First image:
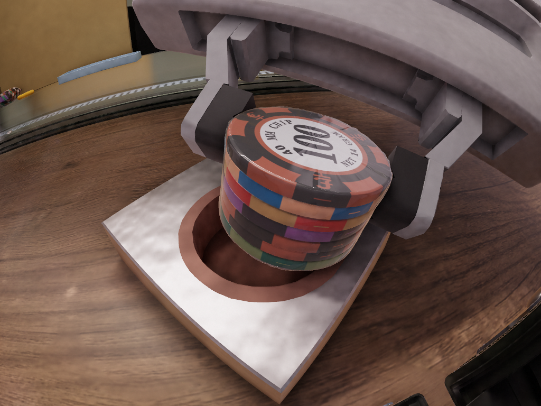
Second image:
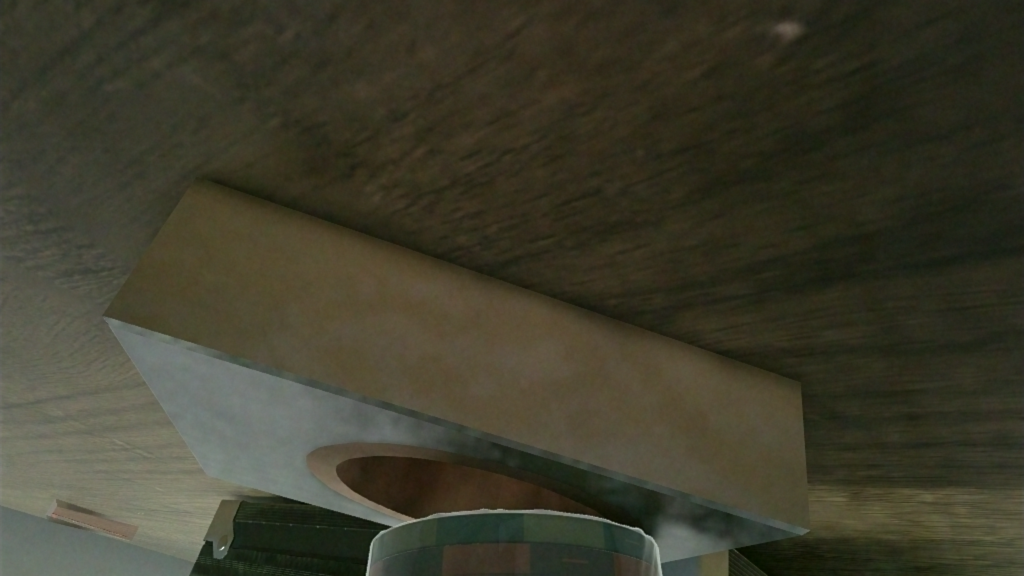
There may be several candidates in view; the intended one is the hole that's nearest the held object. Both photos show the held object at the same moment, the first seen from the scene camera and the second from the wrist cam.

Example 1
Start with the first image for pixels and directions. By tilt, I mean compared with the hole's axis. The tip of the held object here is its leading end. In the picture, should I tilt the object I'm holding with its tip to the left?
No
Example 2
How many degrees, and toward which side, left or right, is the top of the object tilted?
11 degrees, right
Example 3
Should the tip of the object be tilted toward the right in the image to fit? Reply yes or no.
yes
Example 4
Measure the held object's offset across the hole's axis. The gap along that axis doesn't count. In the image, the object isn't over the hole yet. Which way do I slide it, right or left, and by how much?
Left, 7.7 mm
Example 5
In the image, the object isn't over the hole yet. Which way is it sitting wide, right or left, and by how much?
Right, 7.7 mm
